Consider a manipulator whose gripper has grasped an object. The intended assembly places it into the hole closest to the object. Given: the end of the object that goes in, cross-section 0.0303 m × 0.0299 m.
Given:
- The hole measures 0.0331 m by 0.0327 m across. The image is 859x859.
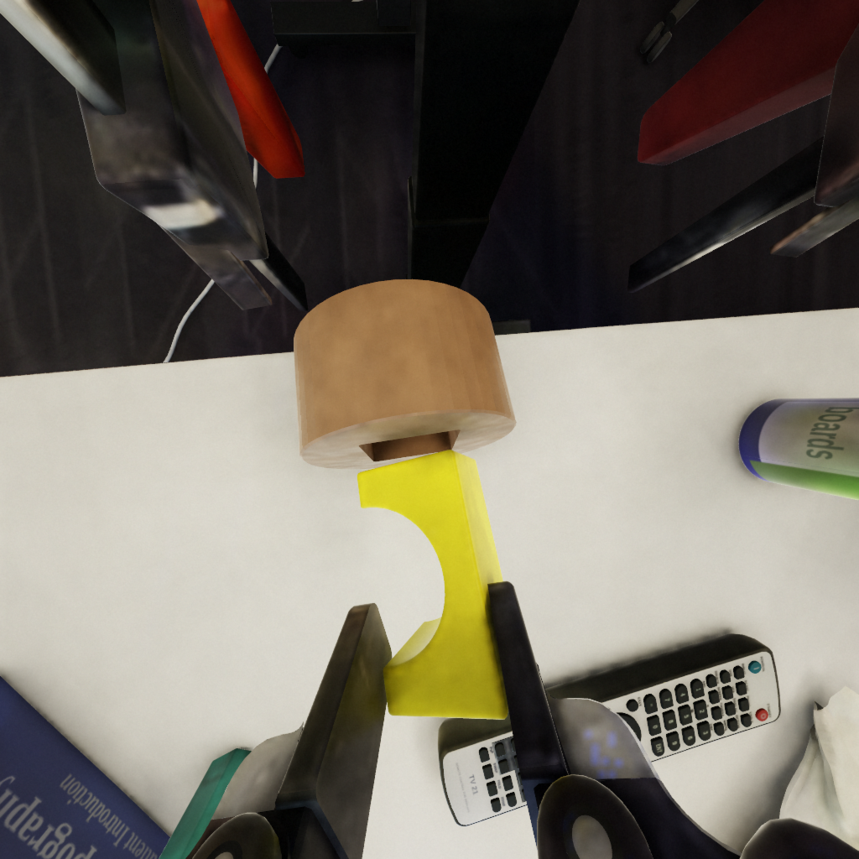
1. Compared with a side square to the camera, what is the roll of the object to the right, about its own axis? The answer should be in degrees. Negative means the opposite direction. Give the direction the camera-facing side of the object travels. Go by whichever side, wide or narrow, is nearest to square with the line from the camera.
-20.6

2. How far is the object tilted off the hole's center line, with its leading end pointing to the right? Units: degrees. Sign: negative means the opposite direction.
-1.0

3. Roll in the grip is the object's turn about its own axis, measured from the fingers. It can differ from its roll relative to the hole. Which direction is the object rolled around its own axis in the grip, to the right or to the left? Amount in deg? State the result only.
Left, 11.8°

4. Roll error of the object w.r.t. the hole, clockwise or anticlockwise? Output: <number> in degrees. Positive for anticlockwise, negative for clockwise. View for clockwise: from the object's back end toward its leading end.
+21.9

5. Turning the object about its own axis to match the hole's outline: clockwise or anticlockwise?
Clockwise

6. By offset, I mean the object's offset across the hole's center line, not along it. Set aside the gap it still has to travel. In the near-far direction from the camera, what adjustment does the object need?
Move it farther from the camera.

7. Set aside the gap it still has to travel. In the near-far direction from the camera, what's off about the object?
It's too near the camera.
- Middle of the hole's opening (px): [411, 447]
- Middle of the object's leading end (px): [421, 464]
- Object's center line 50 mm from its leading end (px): [452, 641]
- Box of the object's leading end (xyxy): [354, 448, 475, 475]
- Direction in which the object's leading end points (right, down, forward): [-0.18, -0.95, 0.24]
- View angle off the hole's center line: 78.0°
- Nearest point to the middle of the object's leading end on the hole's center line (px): [415, 470]
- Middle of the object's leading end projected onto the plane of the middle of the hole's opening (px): [417, 439]
